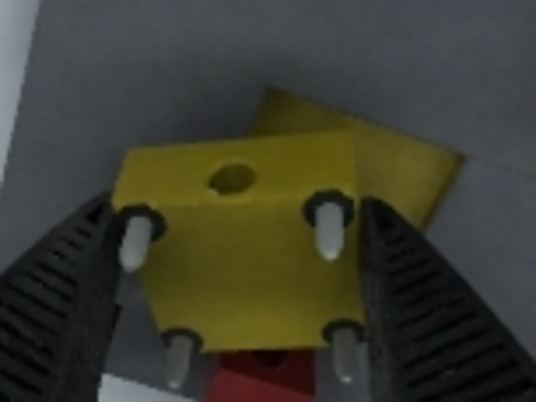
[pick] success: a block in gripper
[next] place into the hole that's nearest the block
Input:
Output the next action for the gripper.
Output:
Swing the block's back end 12 deg closer to the camera, pivoting on its leading end. Roll it 27 deg clockwise, as seen from its back end. Move the block 16.7 mm right and 1.2 mm farther from the camera. Then guide it straight in.

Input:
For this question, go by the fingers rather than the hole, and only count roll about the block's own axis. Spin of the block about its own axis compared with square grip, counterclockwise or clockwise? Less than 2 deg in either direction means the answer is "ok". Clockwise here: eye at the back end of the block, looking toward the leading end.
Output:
Counterclockwise

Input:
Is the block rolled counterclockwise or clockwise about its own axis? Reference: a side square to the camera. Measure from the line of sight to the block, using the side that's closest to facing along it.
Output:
Counterclockwise

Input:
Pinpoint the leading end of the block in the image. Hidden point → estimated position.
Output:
[254, 218]

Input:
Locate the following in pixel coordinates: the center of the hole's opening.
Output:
[328, 209]

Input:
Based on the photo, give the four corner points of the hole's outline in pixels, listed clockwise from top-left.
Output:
[266, 84], [470, 156], [381, 316], [199, 257]

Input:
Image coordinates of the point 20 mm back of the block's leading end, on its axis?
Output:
[248, 286]

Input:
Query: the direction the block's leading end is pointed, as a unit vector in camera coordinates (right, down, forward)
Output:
[0.07, -0.62, 0.78]

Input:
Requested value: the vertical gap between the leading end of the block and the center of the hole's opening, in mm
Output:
6.9

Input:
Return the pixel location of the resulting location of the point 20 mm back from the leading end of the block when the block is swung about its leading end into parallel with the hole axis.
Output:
[248, 270]

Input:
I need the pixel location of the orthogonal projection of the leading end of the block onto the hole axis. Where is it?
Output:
[329, 225]

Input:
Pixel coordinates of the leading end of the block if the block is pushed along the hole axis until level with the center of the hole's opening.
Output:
[256, 202]
